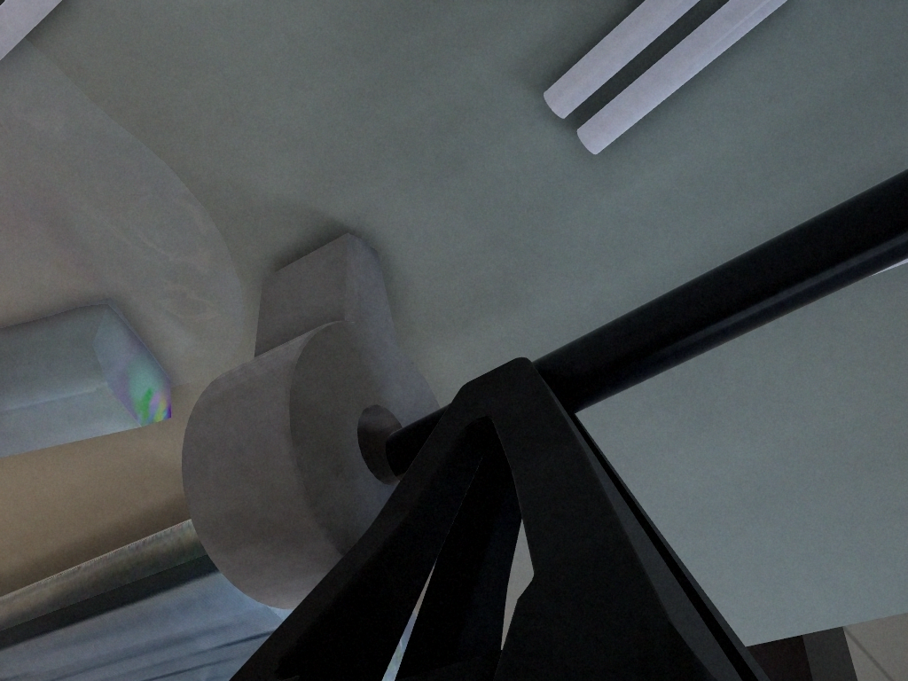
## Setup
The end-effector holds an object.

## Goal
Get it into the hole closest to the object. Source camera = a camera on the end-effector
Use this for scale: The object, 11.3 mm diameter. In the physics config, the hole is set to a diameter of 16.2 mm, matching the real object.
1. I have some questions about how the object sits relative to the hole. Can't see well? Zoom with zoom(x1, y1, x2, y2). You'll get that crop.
zoom(310, 310, 630, 630)
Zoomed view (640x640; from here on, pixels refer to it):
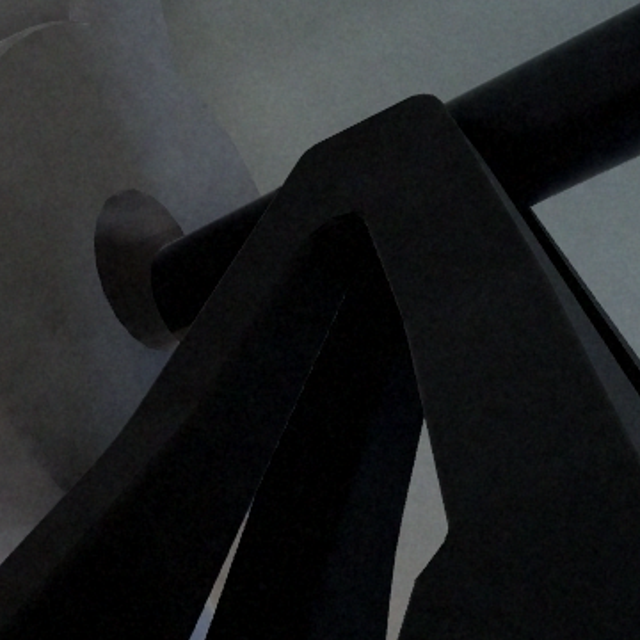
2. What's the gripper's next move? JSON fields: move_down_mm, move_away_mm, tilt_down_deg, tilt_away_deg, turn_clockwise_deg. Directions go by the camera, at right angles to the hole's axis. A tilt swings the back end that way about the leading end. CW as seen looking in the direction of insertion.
{"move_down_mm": -4.1, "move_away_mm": -0.4, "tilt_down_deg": 6, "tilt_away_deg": -1, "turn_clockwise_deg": 0}
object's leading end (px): [189, 299]
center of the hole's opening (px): [149, 268]
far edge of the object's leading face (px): [218, 288]
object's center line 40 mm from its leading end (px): [550, 122]
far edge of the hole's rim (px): [193, 254]
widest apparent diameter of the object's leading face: 117 px
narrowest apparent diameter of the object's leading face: 63 px
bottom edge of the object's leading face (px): [213, 354]
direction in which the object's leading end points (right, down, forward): [-0.79, 0.44, 0.42]
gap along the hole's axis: 3.0 mm
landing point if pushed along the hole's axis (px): [164, 308]
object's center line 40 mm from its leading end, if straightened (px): [567, 170]
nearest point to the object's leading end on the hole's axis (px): [173, 260]
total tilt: 6°
